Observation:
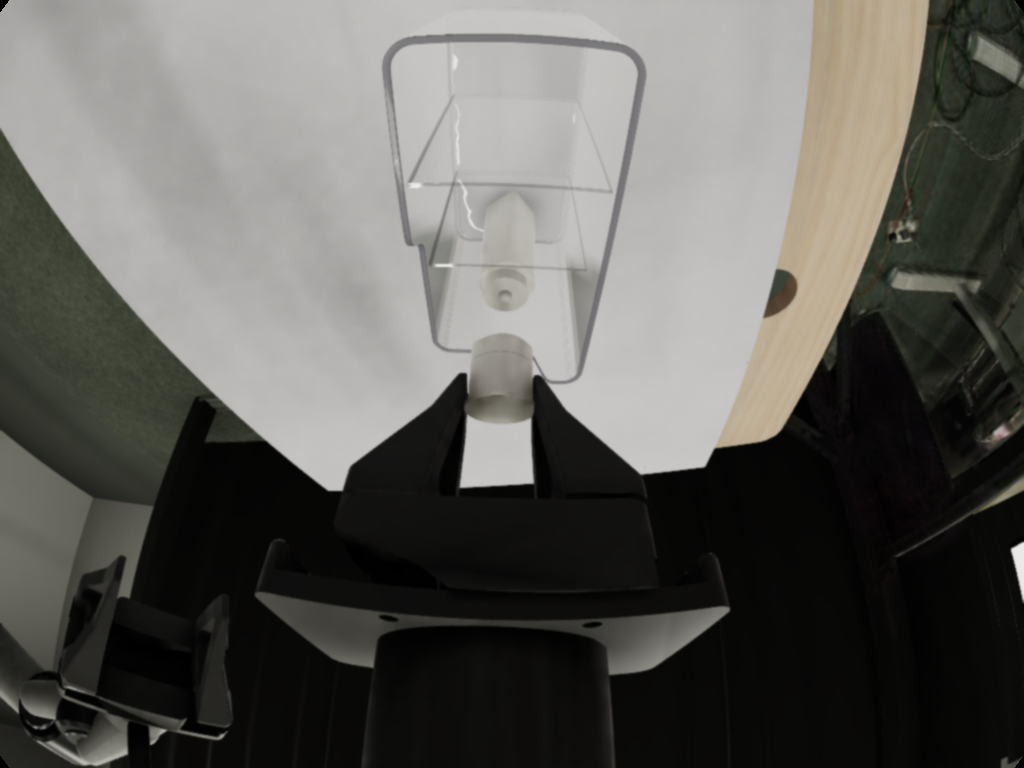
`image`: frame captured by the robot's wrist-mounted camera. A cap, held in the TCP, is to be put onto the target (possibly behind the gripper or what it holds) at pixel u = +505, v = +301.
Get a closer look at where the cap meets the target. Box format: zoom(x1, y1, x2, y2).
zoom(430, 270, 620, 460)
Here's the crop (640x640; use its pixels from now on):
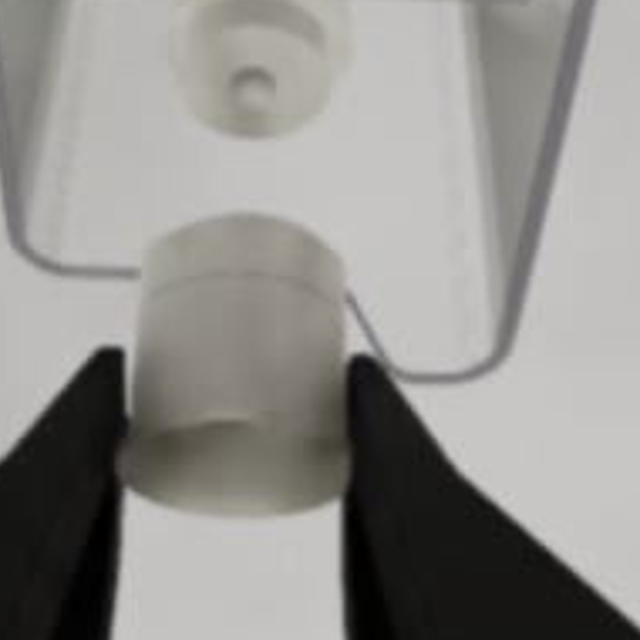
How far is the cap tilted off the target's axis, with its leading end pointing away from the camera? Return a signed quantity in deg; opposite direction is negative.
-10
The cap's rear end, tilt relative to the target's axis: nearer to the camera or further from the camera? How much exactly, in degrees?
Further, 10°
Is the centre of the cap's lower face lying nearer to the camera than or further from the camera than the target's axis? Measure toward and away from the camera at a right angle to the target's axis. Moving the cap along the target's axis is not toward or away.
Further
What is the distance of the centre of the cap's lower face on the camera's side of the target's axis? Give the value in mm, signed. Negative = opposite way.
-9
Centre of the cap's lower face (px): [243, 269]
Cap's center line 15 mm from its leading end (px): [239, 383]
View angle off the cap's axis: 59°
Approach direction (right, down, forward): [0.02, -0.80, 0.59]
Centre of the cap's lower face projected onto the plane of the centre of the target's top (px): [248, 155]
